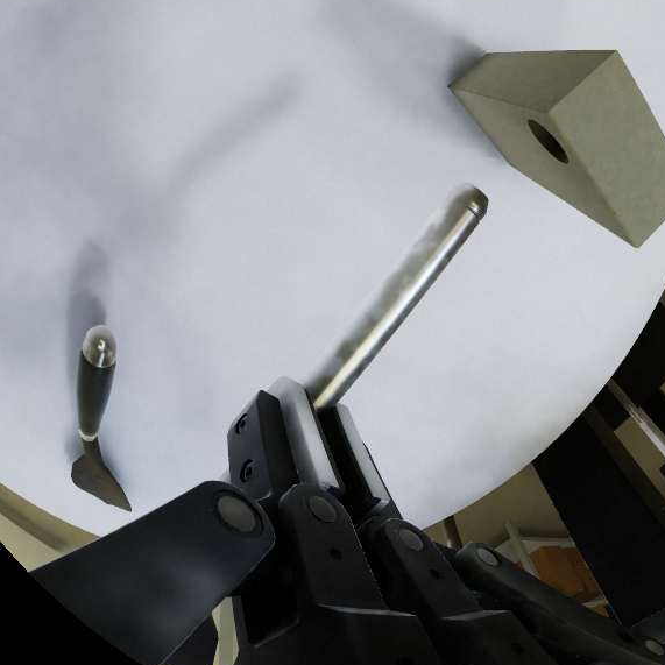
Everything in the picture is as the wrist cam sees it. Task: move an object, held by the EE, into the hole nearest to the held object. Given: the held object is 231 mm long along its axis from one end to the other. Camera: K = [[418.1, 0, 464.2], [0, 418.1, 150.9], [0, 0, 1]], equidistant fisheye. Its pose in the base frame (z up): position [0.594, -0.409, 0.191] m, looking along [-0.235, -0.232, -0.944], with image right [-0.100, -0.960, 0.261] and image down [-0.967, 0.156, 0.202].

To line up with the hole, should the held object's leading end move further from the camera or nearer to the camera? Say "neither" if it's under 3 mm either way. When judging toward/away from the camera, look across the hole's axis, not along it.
neither

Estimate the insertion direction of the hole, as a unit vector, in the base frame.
[0.54, -0.84, 0.00]

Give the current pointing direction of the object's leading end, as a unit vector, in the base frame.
[0.57, -0.75, -0.34]

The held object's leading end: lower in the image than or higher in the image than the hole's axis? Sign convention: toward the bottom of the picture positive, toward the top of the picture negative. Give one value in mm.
-2.9

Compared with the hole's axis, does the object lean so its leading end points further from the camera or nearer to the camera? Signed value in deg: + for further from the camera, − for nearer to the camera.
+16

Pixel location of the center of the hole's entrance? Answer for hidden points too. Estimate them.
(547, 141)

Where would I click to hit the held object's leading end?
(478, 188)

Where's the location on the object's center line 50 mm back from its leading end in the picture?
(357, 348)

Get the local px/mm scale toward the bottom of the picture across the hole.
3.8

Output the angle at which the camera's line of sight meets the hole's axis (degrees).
77°

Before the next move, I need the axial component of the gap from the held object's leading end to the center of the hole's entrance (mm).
21.7 mm

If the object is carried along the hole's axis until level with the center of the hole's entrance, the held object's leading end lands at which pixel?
(540, 133)

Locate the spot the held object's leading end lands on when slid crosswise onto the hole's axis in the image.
(485, 197)
